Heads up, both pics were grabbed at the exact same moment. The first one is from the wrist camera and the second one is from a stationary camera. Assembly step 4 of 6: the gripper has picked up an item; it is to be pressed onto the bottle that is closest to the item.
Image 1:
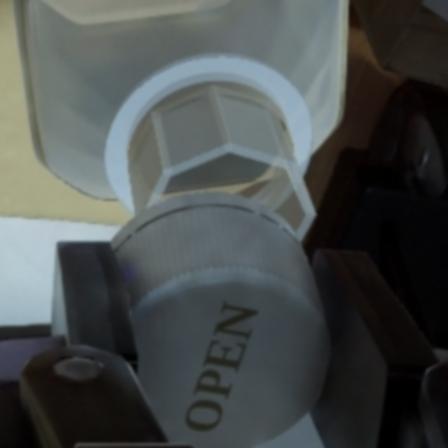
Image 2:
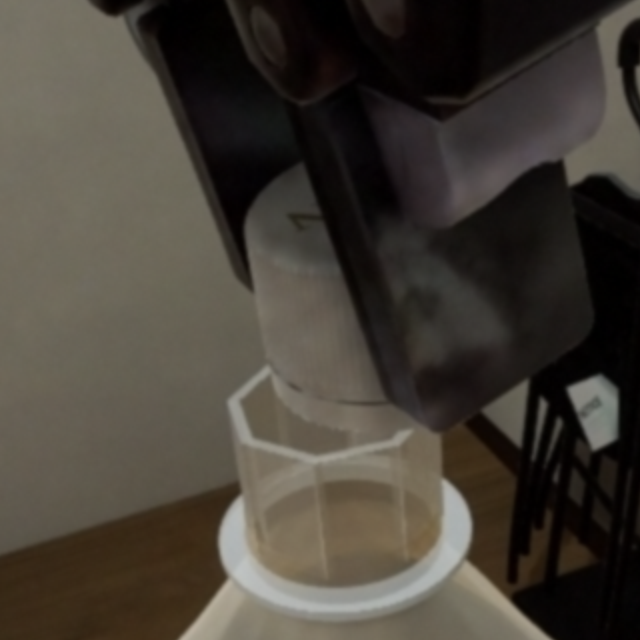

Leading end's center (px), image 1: (200, 287)
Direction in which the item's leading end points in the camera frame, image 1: [0.01, -0.50, 0.86]
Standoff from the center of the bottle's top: 5.5 mm
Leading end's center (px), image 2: (400, 351)
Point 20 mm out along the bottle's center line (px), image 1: (249, 304)
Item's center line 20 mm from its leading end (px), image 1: (219, 363)
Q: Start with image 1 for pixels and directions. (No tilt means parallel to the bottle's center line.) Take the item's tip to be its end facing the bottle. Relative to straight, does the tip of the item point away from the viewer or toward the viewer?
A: away
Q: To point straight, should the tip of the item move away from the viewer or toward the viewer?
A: toward
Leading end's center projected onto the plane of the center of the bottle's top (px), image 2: (403, 390)
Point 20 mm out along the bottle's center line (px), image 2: (314, 250)
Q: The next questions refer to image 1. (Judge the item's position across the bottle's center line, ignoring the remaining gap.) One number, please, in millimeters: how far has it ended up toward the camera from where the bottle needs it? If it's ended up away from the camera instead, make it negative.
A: -6.6 mm
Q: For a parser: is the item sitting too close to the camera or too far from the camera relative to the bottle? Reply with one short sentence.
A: It is too far from the camera.
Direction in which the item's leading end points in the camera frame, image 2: [0.23, 0.78, 0.57]
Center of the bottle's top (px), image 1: (227, 220)
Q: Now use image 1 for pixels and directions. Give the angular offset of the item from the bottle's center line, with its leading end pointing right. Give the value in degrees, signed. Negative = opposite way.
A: -1
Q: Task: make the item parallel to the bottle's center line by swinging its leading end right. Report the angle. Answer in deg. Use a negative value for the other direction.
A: 1
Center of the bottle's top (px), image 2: (329, 400)
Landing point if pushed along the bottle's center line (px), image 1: (195, 265)
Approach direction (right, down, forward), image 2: [0.14, 0.84, 0.53]
